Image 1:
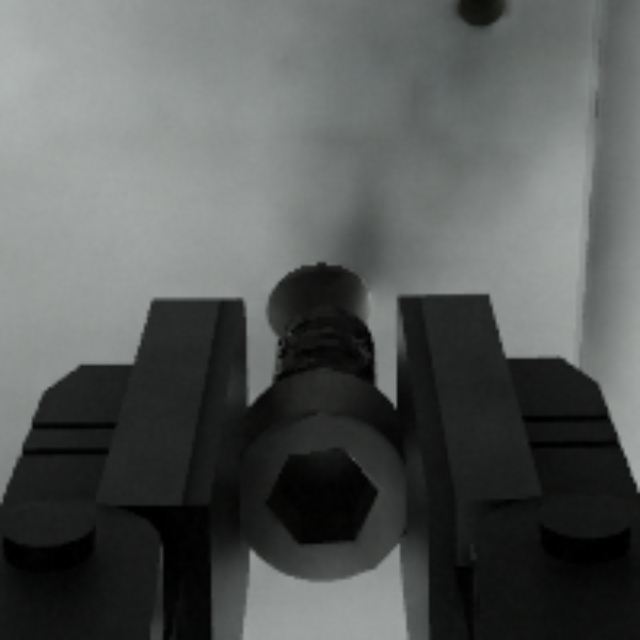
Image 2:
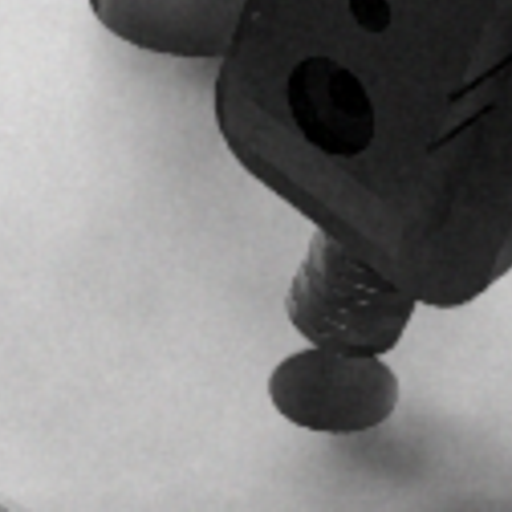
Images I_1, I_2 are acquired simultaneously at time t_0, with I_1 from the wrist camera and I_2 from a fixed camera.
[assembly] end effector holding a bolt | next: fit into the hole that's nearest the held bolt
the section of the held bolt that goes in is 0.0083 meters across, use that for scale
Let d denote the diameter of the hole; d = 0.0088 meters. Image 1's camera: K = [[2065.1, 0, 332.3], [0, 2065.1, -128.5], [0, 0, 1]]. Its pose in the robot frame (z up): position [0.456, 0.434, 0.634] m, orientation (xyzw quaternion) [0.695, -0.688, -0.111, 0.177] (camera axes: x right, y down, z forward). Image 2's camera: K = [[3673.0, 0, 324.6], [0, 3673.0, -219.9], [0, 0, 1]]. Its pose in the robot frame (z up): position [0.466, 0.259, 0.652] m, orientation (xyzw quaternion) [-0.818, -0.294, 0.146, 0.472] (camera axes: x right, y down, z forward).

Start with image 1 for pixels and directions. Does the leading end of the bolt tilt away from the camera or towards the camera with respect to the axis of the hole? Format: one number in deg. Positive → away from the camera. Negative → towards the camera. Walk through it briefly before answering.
If it were straight, the bolt would be seen about 37° from end-on
It's seen about 21° from end-on
Its back end leans 37 - 21 = 16° towards the camera, so its leading end points away from the camera
Answer: 16
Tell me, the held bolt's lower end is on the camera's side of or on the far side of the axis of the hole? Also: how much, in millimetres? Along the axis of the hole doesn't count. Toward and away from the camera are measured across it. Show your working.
Image 1: leading end at [325, 351], hole at [319, 308]
Image 2: leading end at [343, 316], hole at [334, 388]
Let g be the gap along the axis, d the offset away from image 1's camera, and s the offset to the right in image 1
s ≈ 0.0 mm
In image 1 it looks 3.5 mm out along the axis: 0.59 g + 0.81 d = 3.5
In image 2 it looks 0.3 mm across the axis (right is positive): -0.88 d - 0.47 s = 0.3
Solving: g = 6.4 mm, d = -0.3 mm
Answer: Camera's side, 0.3 mm
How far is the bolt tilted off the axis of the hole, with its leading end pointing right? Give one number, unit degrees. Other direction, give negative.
4
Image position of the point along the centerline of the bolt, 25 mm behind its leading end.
[321, 478]
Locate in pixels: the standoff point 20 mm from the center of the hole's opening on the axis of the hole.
[341, 461]
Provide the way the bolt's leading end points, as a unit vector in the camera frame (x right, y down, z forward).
[0.01, -0.13, 0.99]
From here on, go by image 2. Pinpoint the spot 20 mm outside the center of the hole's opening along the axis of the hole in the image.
[347, 155]
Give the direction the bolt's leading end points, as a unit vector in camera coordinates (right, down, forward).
[-0.31, 0.77, 0.56]
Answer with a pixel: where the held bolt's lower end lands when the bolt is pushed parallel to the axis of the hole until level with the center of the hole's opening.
[339, 389]
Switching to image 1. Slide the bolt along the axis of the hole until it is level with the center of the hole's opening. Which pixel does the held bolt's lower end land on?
[319, 305]
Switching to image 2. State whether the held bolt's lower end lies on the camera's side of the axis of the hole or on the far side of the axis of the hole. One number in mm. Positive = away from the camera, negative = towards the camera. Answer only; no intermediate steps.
-0.2
